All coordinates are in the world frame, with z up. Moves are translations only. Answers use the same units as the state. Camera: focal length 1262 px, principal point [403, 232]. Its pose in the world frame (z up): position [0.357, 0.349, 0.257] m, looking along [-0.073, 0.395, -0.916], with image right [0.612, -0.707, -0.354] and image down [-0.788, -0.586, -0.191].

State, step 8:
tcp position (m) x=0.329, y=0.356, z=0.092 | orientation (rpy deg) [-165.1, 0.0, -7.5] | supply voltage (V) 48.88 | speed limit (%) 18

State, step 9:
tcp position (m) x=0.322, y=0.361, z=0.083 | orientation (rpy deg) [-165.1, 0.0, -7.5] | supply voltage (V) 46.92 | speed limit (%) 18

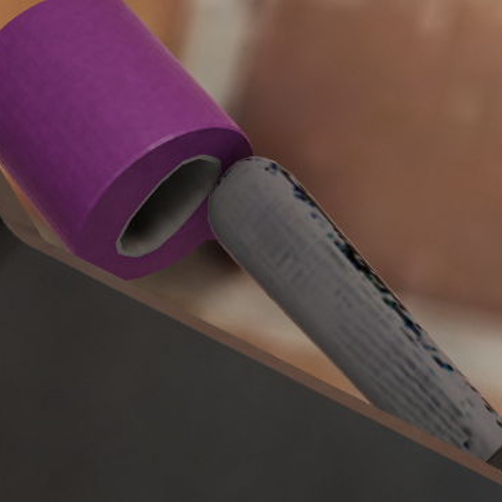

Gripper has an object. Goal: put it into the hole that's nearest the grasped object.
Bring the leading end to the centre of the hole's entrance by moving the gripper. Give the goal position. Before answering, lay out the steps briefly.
Now at x=0.322, y=0.361, z=0.083
Move by x=-0.009, y=0.003, z=0.004
x: 0.322 - 0.009 = 0.313
y: 0.361 + 0.003 = 0.364
z: 0.083 + 0.004 = 0.087
Answer: x=0.313, y=0.364, z=0.087
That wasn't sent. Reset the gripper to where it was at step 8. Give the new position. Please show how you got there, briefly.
Now at x=0.322, y=0.361, z=0.083
Move by x=0.007, y=-0.005, z=0.009
x: 0.322 + 0.007 = 0.329
y: 0.361 - 0.005 = 0.356
z: 0.083 + 0.009 = 0.092
Answer: x=0.329, y=0.356, z=0.092
